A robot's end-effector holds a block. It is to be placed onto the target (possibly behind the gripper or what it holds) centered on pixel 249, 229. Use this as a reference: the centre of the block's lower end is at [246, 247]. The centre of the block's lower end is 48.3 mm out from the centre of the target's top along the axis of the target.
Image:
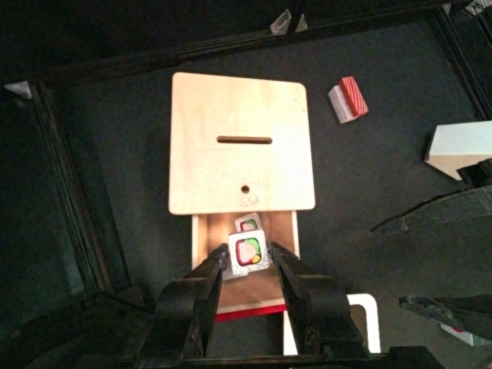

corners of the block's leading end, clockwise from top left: [228, 233], [259, 228], [265, 262], [232, 268]
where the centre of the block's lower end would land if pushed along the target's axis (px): [241, 238]
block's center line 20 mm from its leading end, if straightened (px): [249, 253]
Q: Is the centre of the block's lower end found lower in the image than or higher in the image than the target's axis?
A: lower
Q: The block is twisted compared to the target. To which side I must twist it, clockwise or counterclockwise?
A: Counterclockwise
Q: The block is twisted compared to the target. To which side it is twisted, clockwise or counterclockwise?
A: Clockwise
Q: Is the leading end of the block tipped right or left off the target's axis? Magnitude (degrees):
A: right, 4°
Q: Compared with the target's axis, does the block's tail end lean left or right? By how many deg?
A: left, 4°
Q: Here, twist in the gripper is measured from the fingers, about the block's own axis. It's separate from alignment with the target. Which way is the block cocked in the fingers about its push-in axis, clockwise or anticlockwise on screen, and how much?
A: anticlockwise, 6°
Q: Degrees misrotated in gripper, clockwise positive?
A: -6°
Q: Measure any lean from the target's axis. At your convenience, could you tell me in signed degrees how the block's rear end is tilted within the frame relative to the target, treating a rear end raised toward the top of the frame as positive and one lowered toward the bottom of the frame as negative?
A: +7°
